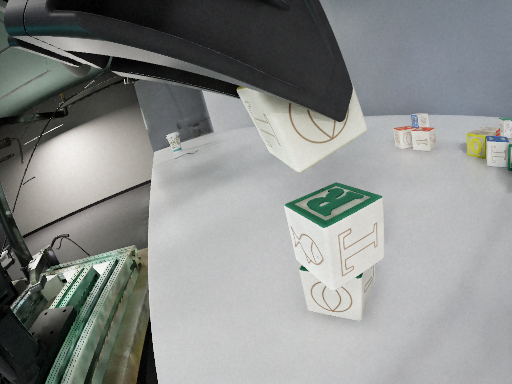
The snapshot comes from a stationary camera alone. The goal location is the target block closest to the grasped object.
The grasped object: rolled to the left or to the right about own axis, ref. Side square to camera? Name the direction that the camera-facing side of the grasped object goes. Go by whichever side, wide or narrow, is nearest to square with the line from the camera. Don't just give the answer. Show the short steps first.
Across its lower end, its midline runs from (282, 162) to (345, 124)
Square to the camera, that would run from (279, 157) to (351, 128)
So it's rolled about 22° to the right
Answer: right
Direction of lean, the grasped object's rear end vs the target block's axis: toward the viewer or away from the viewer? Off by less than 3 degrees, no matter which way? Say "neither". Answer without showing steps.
toward
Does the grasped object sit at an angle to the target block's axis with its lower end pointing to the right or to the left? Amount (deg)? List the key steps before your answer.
Lower end at (315, 142)
10 mm back along its center line: (305, 119)
If it were straight, that would be at (309, 116)
The difference has a component of 4.6 px to the left
At about 2.73 px/mm, that's 4.6 / 2.73 = 1.7 mm
Its rear end leans asin(1.7 / 10) = 10° that way, so its lower end points to the right
Answer: right, 10 degrees
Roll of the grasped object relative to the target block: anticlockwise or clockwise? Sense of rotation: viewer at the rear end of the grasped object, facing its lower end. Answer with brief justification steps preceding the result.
Across its lower end, its midline runs from (282, 162) to (345, 124)
Matched to the target block, that would run from (284, 164) to (341, 124)
So it's rolled about 9° clockwise
Answer: clockwise
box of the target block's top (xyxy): [282, 181, 384, 227]
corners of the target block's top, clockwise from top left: (282, 203), (336, 181), (384, 195), (323, 227)
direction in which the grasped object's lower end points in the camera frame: [0.45, 0.77, 0.45]
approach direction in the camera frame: [0.26, 0.91, 0.31]
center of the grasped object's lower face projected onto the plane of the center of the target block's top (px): (326, 199)
